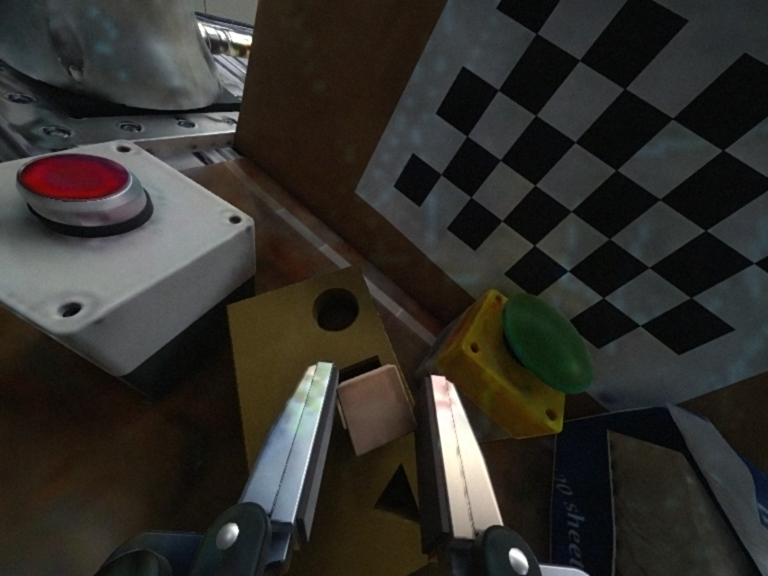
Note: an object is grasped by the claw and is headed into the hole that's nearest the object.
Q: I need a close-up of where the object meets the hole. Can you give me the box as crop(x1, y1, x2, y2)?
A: crop(290, 330, 460, 500)
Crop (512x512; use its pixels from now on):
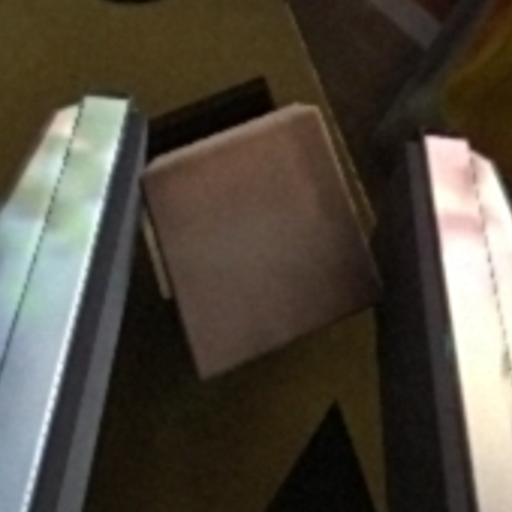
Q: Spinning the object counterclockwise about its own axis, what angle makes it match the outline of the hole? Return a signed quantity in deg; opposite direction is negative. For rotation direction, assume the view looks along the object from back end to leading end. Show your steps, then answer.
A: Across its leading end, its midline runs from (175, 239) to (325, 178)
Matched to the hole, that would run from (176, 240) to (324, 177)
So it's rolled about 1° clockwise
=> 1
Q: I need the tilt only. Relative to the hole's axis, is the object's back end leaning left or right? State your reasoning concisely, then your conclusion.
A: Leading end at (251, 208)
10 mm back along its center line: (256, 221)
If it were straight, that would be at (250, 206)
The difference has a component of 5.6 px right
At about 8.99 px/mm, that's 5.6 / 8.99 = 0.6 mm
Its back end leans asin(0.6 / 10) = 3° that way, so its leading end points left
=> right
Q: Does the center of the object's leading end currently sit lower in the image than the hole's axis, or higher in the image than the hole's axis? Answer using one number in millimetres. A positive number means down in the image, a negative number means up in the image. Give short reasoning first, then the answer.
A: Leading end at (251, 208), hole at (217, 180)
Gap along the axis ≈ 6.0 mm
Pushed straight in, it lands at (252, 209)
Its miss has a component of 28.7 px down in the image
Scale that way ≈ 8.25 px/mm
Offset = 28.7 / 8.25 = 3.5 mm
=> 3.5
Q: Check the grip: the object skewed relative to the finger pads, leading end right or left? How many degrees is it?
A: left, 1°
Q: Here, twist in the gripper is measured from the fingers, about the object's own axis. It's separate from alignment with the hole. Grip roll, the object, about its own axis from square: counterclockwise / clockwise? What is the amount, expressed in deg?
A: counterclockwise, 26°
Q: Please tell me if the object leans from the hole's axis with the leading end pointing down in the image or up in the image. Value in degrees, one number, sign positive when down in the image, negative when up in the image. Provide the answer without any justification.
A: -9
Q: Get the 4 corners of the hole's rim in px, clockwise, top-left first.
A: (116, 132), (264, 74), (322, 231), (163, 301)
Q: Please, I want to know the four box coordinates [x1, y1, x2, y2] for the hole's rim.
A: [116, 74, 322, 301]
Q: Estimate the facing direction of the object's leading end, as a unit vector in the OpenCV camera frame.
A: [-0.09, 0.28, 0.96]
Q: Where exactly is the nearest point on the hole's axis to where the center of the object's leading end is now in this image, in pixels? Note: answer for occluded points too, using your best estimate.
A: (214, 177)
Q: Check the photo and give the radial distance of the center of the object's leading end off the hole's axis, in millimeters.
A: 5.9 mm
